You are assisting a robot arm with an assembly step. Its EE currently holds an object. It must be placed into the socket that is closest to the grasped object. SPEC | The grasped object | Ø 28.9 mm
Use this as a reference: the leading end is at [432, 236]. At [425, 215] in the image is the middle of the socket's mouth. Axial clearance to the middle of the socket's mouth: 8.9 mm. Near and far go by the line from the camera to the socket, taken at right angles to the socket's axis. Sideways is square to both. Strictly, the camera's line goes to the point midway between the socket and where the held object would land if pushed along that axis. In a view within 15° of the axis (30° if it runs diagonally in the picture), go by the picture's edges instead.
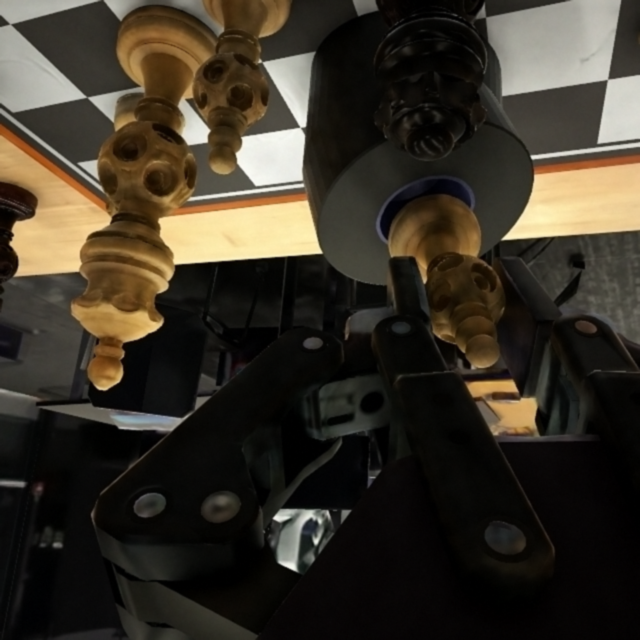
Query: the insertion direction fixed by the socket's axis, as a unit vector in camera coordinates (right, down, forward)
[-0.18, -0.80, 0.57]

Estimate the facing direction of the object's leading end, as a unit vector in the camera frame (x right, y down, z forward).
[0.00, -0.52, 0.86]

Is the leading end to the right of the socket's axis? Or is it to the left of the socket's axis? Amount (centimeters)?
0.0 cm

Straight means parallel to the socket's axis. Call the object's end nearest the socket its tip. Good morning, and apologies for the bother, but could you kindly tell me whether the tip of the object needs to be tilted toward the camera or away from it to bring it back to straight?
Toward

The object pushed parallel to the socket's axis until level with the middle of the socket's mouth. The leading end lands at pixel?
[424, 216]

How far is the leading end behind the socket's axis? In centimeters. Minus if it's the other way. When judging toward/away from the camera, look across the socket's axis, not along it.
0.0

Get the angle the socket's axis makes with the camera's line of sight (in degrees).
49
